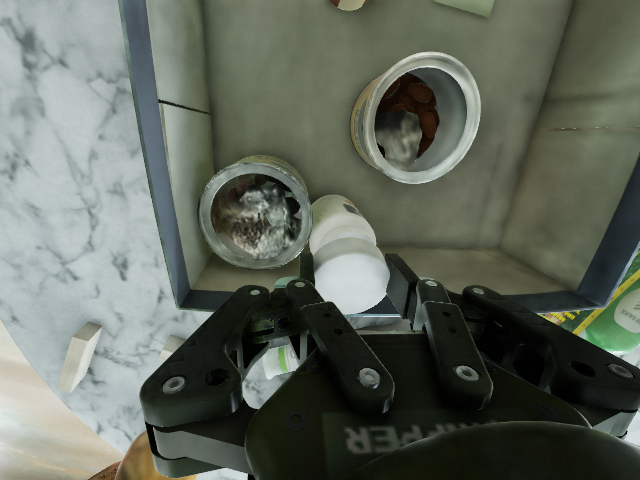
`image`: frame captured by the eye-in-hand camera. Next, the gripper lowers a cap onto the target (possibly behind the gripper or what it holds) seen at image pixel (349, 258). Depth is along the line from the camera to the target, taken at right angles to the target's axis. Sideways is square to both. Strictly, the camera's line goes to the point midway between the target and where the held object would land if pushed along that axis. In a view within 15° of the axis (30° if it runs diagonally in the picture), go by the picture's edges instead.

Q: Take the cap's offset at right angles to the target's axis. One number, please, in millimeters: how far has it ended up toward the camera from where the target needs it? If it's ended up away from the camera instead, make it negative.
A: +6.8 mm
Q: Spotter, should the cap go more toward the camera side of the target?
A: No
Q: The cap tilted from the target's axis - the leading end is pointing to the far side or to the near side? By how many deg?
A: 10° to the near side
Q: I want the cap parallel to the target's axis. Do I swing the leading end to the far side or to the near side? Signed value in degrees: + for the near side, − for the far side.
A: -10
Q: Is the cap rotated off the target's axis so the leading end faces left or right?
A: right
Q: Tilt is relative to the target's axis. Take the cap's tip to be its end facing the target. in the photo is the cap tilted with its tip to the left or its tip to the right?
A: right
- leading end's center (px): (346, 269)
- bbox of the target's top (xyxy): [320, 231, 377, 283]
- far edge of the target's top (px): (358, 281)
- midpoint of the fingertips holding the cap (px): (347, 266)
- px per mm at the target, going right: 1.4
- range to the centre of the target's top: 20.0 cm
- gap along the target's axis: 24.5 mm
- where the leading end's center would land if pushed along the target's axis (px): (339, 253)
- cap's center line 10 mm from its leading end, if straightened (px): (349, 277)
